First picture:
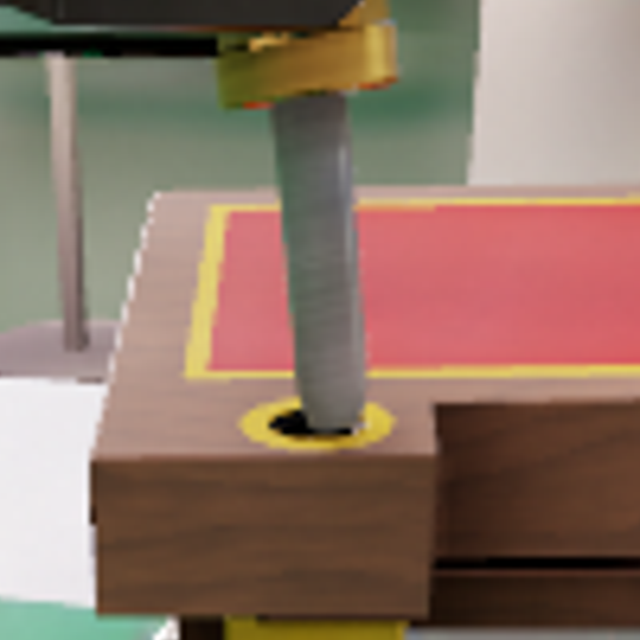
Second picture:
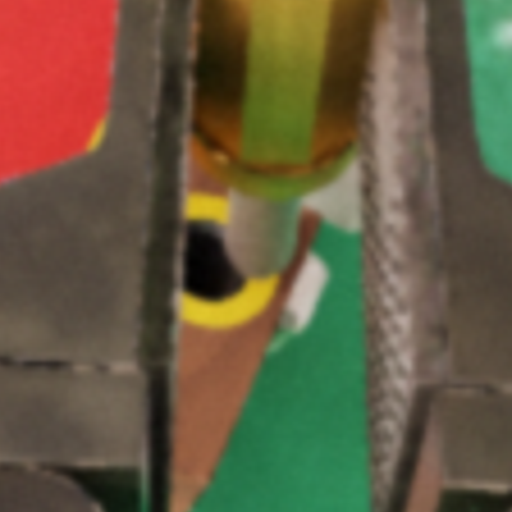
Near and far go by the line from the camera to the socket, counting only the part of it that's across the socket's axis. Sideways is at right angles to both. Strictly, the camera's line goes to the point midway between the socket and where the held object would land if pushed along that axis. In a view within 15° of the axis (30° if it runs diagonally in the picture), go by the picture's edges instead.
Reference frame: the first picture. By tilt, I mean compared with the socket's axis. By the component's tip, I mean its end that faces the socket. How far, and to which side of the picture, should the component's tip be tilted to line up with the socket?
7° to the left
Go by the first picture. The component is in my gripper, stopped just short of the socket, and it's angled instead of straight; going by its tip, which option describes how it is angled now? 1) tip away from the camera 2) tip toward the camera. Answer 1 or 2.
2
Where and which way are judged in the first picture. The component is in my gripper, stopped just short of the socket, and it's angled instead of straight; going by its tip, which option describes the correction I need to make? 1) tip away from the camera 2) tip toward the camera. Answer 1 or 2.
1
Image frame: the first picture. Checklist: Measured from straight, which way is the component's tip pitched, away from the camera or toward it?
The tip is pitched 12° toward the camera.
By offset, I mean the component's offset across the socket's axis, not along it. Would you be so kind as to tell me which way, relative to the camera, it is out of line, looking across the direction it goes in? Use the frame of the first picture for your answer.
Toward the camera
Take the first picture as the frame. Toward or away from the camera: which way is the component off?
Toward the camera
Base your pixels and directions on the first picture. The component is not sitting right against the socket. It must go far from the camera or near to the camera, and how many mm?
Far from the camera, by 4.1 mm.
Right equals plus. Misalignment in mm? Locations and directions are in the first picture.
1.7 mm
